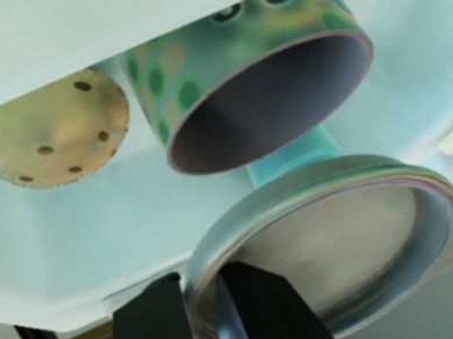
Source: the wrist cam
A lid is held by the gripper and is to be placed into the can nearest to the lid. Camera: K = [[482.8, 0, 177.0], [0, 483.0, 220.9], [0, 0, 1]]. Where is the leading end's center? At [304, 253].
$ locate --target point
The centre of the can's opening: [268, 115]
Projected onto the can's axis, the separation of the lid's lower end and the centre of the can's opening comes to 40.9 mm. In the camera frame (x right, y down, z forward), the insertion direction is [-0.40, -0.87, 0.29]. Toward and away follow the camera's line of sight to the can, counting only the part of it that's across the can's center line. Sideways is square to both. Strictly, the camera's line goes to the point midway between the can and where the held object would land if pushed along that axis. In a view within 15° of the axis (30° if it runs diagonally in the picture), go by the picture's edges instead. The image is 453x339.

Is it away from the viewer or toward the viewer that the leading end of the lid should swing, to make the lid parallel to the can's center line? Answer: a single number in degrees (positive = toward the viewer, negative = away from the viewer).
23.6
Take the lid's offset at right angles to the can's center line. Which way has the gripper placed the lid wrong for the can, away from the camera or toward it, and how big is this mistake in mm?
Toward the camera, 15 mm.
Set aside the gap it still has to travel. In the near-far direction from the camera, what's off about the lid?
It's too near the camera.
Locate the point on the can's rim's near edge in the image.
[246, 67]
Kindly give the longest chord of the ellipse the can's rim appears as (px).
225
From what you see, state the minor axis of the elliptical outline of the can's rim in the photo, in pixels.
86
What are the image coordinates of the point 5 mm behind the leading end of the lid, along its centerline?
[314, 270]
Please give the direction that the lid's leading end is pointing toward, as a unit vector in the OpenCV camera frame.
[-0.27, -0.71, 0.65]
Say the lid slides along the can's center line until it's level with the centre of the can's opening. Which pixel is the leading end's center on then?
[228, 111]
